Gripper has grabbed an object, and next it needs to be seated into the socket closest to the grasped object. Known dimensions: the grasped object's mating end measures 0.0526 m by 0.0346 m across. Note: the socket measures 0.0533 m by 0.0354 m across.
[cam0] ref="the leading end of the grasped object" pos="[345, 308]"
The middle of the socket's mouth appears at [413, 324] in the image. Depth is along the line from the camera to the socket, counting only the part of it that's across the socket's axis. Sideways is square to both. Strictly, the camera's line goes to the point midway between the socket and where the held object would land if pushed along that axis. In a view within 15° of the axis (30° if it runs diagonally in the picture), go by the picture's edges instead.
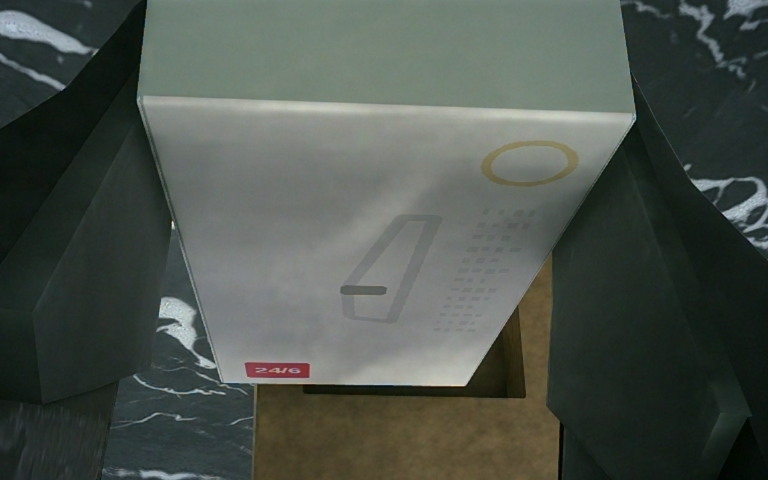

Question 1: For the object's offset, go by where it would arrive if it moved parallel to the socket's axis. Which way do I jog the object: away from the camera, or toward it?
away
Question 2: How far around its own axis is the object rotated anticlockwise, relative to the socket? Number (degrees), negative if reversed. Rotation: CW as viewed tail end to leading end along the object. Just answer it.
0
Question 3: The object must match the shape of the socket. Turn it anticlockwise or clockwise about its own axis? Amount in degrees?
0 deg
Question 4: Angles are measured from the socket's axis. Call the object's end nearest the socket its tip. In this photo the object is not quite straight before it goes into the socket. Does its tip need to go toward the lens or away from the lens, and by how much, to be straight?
Toward the lens, 2°
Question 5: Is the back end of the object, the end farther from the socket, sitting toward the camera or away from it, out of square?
Toward the camera
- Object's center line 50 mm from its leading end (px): [357, 211]
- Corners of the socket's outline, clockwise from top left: [304, 253], [514, 261], [526, 398], [302, 394]
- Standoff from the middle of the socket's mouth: 17.3 mm
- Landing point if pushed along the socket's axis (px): [337, 333]
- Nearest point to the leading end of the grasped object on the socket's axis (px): [427, 299]
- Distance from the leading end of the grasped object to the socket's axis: 18.7 mm
